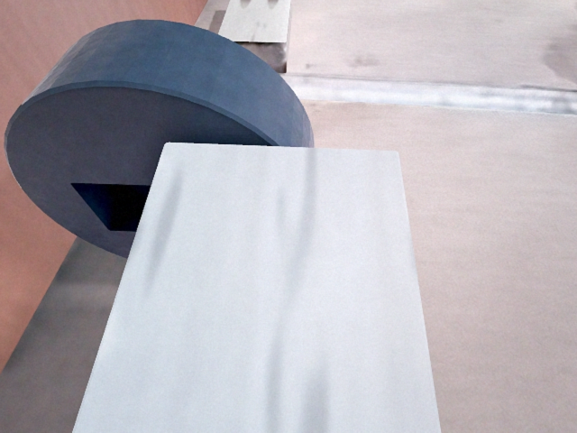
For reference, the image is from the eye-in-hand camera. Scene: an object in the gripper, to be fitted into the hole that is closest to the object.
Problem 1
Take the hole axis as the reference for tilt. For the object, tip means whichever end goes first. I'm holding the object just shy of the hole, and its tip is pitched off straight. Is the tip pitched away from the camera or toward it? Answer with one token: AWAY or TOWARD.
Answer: TOWARD
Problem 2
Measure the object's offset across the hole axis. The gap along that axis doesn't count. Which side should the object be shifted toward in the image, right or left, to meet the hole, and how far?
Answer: Left, 22.6 mm
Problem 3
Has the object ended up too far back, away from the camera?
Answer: No
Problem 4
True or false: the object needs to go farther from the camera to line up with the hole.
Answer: True
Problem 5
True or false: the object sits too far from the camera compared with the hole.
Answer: False
